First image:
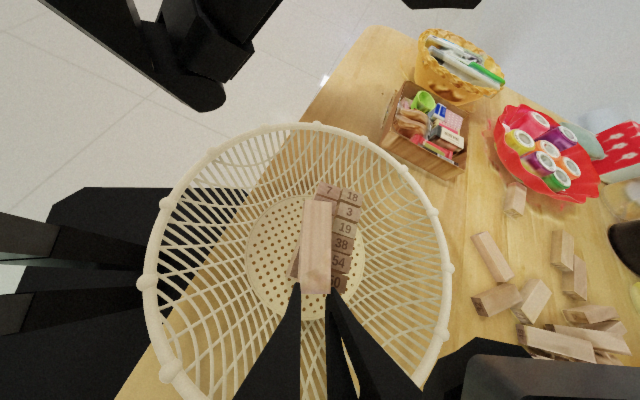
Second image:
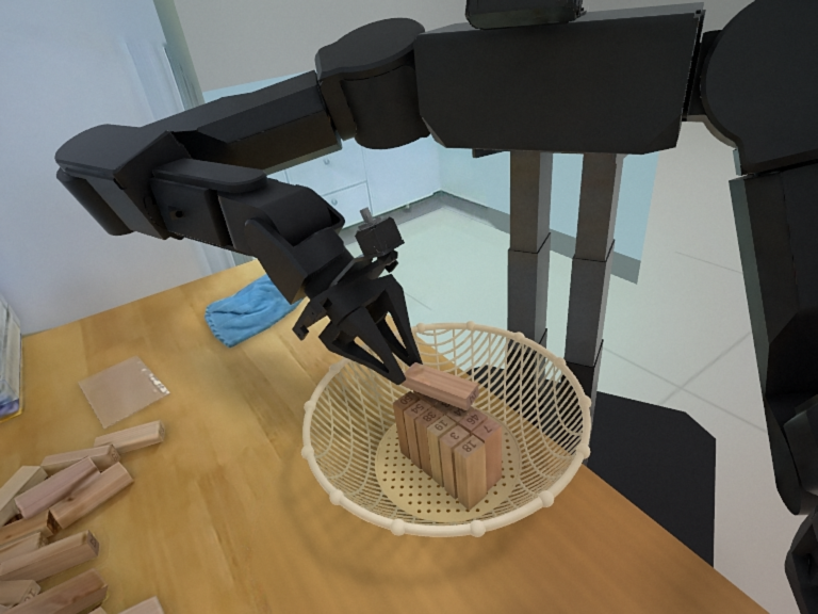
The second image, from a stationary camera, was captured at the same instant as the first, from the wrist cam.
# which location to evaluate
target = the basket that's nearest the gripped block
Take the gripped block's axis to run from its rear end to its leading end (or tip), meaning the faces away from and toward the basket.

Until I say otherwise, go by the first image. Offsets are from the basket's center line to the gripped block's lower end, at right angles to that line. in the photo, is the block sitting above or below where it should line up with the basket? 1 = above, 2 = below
2
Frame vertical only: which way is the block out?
Toward the bottom
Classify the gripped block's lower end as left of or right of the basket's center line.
Left
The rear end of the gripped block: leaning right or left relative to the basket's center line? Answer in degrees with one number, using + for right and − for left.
-0.1
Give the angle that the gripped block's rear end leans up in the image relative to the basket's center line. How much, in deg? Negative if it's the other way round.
-1.2
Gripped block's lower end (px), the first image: [313, 245]
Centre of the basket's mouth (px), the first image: [323, 238]
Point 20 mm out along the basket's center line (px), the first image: [329, 233]
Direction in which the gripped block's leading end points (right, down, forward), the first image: [-0.22, 0.35, 0.91]
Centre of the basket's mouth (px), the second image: [442, 402]
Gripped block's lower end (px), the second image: [440, 391]
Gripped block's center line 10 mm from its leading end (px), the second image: [439, 382]
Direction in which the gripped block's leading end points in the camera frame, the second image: [0.12, 0.84, 0.53]
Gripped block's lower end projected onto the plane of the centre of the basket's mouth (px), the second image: [440, 393]
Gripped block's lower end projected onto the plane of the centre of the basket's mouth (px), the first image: [312, 246]
